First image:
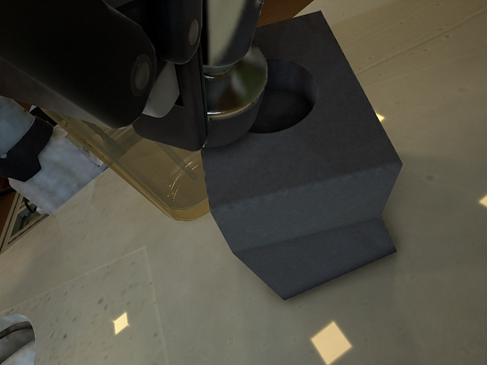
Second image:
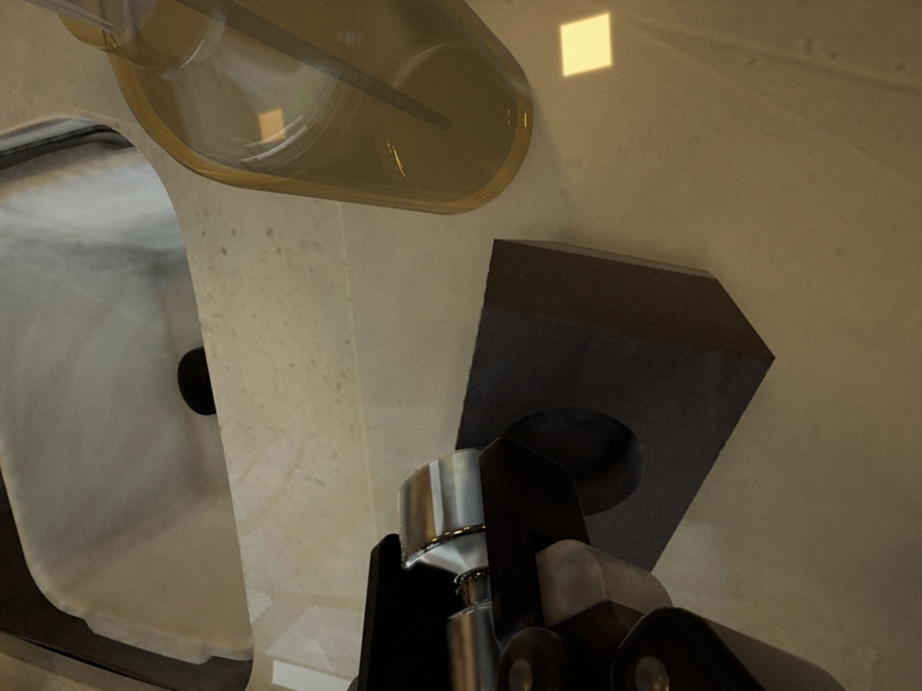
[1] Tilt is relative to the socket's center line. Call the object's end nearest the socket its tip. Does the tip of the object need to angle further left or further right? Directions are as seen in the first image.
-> Further right
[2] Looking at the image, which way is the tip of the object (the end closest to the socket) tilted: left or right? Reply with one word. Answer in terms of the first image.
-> left
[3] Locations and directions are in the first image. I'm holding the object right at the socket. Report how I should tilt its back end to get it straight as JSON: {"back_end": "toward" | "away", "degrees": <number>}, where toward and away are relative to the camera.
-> {"back_end": "away", "degrees": 10}
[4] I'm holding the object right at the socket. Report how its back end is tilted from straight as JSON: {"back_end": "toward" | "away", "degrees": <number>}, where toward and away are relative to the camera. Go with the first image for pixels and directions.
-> {"back_end": "toward", "degrees": 10}
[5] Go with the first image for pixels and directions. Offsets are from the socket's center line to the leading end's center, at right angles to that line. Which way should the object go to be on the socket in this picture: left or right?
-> right
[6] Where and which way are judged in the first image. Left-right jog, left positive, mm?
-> -21.7 mm
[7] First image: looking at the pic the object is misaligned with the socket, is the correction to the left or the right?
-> to the right
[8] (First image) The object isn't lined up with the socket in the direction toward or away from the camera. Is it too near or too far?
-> Too near
